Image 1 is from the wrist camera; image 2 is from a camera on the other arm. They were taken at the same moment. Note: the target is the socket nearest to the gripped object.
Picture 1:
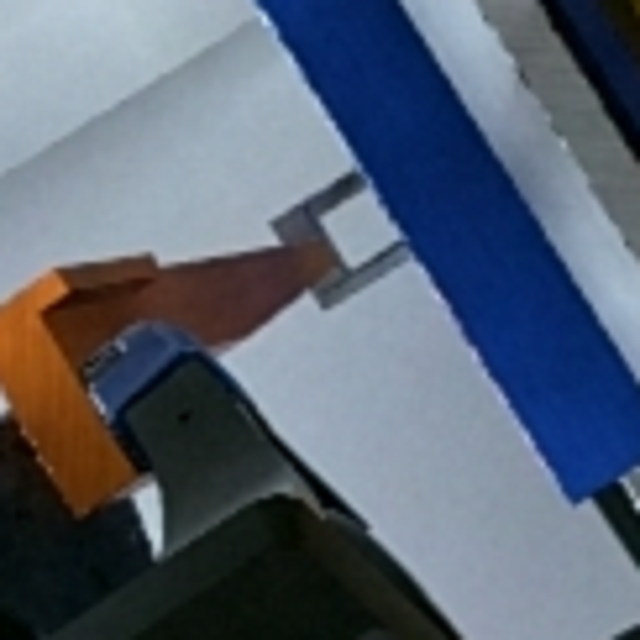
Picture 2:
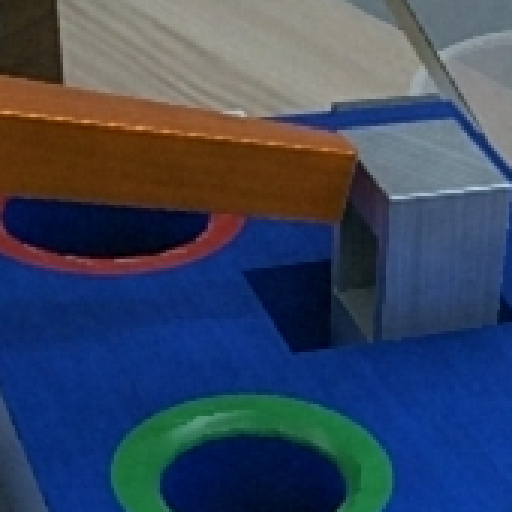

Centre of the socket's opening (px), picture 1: (363, 225)
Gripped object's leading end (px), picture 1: (311, 266)
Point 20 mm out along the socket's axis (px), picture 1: (362, 224)
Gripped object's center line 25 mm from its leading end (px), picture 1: (258, 277)
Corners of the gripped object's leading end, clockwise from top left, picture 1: (280, 266), (323, 237), (341, 266), (299, 295)
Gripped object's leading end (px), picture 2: (344, 179)
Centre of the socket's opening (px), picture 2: (359, 267)
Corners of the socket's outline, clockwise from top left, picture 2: (345, 197), (377, 241), (372, 336), (342, 291)
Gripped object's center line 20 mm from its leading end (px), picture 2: (168, 161)
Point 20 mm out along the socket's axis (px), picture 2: (182, 289)
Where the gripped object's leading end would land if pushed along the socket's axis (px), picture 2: (359, 177)
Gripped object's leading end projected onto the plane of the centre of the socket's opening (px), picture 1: (311, 266)
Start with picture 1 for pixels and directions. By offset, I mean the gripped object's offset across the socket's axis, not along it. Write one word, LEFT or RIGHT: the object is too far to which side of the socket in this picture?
LEFT
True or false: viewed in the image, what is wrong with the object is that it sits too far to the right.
False
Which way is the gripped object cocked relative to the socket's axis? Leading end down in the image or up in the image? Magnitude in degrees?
3° up
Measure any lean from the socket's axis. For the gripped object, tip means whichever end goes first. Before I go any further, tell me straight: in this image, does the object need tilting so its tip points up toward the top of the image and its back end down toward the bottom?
No
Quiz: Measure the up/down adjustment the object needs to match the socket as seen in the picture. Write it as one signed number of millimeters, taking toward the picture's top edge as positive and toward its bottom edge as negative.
+6.2 mm
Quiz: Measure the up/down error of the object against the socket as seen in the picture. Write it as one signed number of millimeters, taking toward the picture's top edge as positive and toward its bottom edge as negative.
-6.2 mm
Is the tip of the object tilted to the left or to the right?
The tip is tilted to the right.
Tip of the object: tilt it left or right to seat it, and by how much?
Left by 15°
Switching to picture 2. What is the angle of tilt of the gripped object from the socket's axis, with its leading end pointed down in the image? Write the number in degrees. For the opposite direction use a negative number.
+9
